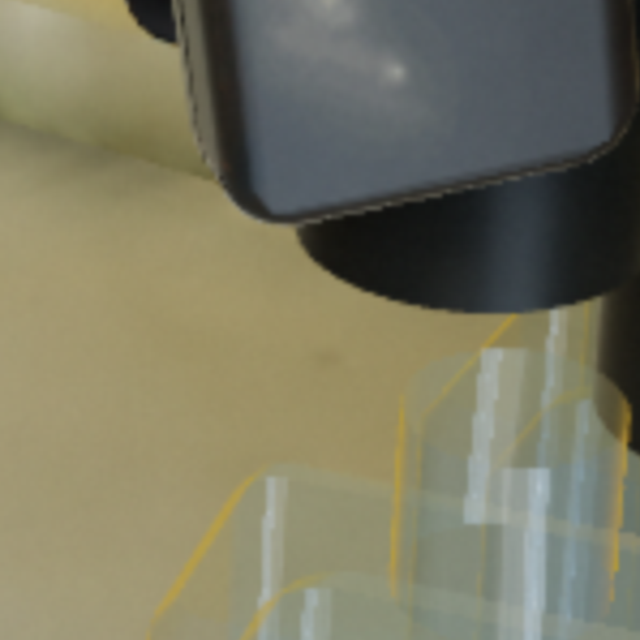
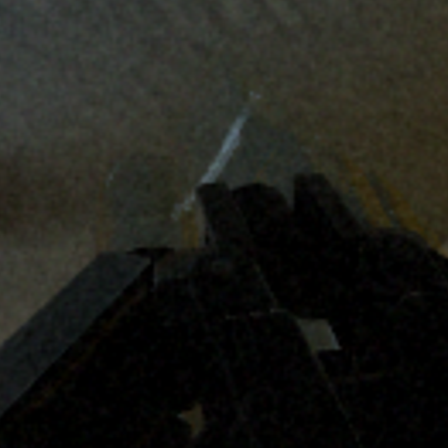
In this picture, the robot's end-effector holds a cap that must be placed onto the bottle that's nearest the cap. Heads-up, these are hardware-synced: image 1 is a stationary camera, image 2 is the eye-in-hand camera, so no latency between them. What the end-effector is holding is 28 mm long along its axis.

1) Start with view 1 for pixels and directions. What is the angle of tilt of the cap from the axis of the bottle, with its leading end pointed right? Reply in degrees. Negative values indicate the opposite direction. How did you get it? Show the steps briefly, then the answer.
Leading end at (474, 227)
10 mm back along its center line: (485, 57)
If it were straight, that would be at (486, 60)
The difference has a component of 1.2 px left
At about 19.23 px/mm, that's 1.2 / 19.23 = 0.1 mm
Its rear end leans asin(0.1 / 10) = 1° that way, so its leading end points right
=> 1
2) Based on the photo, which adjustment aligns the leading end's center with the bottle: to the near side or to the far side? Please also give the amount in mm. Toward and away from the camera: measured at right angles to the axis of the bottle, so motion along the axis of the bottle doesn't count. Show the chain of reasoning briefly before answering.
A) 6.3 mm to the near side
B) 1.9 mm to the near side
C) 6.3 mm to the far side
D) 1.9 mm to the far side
View 1: leading end at (474, 227), bottle at (514, 407)
View 2: leading end at (251, 217), bottle at (248, 202)
Let g be the gap along the axis, d the offset away from view 1's camera, and s the offset to the right in view 1
s ≈ -2.8 mm
In view 1 it looks 9.3 mm out along the axis: 0.85 g + 0.52 d = 9.3
In view 2 it looks -0.2 mm across the axis (right is positive): 0.85 d - 0.52 s = -0.2
Solving: g = 12.1 mm, d = -1.9 mm
=> D
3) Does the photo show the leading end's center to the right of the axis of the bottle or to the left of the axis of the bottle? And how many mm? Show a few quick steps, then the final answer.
Leading end at (474, 227), bottle at (514, 407)
Gap along the axis ≈ 12.2 mm
Pushed straight on, it lands at (461, 423)
Its miss has a component of 52.2 px left
Scale that way ≈ 18.53 px/mm
Offset = 52.2 / 18.53 = 2.8 mm
=> Left, 2.8 mm
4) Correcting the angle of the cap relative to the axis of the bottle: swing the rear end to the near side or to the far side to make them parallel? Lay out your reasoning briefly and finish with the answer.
Leading end at (474, 227)
10 mm back along its center line: (485, 57)
If it were straight, that would be at (486, 60)
The difference has a component of 3.4 px to the far side
At about 9.02 px/mm, that's 3.4 / 9.02 = 0.4 mm
Its rear end leans asin(0.4 / 10) = 2° that way, so its leading end points to the near side
=> Near side
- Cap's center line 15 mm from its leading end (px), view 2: (264, 252)
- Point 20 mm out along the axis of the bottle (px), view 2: (261, 246)
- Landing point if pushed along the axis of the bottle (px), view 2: (244, 191)
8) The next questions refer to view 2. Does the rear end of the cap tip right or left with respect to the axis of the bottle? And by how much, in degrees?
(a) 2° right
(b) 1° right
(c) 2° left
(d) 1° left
a
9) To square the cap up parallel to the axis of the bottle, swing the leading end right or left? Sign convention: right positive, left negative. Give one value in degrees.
2
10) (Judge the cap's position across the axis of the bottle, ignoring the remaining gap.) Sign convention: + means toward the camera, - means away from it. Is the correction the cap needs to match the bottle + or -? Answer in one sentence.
The correction is -.
